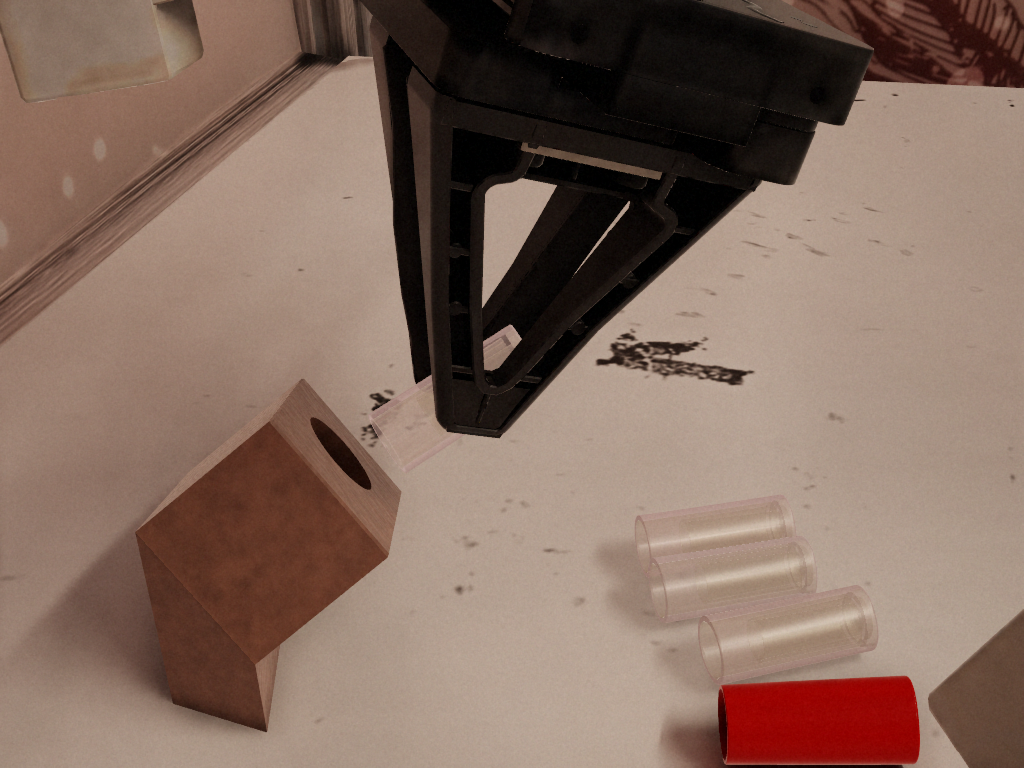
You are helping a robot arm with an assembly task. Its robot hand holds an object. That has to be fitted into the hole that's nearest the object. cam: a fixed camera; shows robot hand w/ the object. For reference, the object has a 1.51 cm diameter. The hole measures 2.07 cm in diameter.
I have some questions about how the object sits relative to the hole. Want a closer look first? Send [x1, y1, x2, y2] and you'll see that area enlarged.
[310, 380, 510, 580]
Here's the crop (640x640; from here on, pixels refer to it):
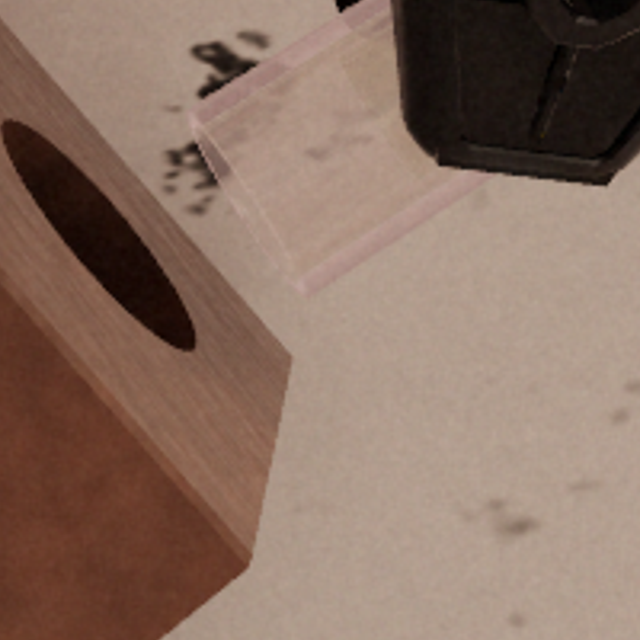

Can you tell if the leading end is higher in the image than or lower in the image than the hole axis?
Lower

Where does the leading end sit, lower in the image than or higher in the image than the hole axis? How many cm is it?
Lower, 0.5 cm

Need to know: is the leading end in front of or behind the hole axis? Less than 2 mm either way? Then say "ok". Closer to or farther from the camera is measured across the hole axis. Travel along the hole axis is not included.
In front

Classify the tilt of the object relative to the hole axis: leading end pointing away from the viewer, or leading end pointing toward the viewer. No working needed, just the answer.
Toward

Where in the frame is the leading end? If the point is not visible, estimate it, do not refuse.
(245, 205)

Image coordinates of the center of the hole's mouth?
(99, 234)

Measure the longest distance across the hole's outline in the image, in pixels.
295 px

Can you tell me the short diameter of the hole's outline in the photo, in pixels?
62 px

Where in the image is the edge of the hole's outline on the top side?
(5, 120)

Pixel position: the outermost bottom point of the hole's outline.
(194, 349)

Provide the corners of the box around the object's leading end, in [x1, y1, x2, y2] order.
[184, 111, 307, 299]

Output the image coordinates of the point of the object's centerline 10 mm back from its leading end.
(370, 124)

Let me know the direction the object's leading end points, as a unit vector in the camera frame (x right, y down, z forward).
[-0.84, 0.54, -0.01]

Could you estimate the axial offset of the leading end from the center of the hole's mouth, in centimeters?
1.1 cm

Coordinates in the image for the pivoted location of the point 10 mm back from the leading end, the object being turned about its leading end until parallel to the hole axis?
(360, 112)

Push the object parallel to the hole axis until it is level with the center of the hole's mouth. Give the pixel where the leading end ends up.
(116, 311)
